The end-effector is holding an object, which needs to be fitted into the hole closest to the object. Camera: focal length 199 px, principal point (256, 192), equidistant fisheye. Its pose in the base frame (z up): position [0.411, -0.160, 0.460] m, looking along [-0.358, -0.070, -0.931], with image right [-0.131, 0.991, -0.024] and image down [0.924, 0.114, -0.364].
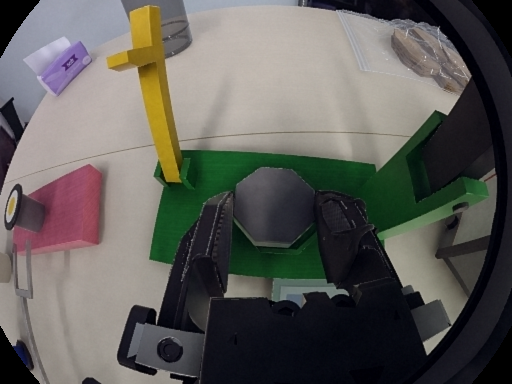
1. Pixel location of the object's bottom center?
(273, 210)
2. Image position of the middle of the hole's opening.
(282, 209)
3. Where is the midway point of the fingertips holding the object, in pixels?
(274, 194)
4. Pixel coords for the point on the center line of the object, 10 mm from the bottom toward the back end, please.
(275, 203)
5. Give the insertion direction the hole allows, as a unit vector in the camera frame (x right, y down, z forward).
[0.02, 0.36, 0.93]
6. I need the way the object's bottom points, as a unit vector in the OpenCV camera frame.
[-0.01, 0.45, 0.90]
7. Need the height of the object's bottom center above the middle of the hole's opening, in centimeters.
0.5 cm
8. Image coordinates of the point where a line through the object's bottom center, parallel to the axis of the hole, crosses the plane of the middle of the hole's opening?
(273, 212)
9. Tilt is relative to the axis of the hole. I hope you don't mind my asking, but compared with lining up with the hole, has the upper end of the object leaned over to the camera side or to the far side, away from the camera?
Far side
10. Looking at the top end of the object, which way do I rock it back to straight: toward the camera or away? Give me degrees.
Toward the camera, 5°
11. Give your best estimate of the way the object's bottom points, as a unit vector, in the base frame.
[0.09, -0.02, -1.00]
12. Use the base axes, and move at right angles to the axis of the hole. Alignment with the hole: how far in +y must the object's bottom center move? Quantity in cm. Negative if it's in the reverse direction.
0.5
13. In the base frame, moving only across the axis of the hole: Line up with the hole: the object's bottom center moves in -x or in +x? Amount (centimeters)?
-x, 0.3 cm
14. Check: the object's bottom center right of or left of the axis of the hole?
Left
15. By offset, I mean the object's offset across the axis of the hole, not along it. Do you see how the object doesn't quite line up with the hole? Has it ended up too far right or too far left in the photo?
It's ended up too far left.
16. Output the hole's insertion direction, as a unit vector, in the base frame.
[0.00, 0.00, -1.00]
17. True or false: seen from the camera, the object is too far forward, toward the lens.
True
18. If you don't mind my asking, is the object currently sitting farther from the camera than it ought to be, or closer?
closer
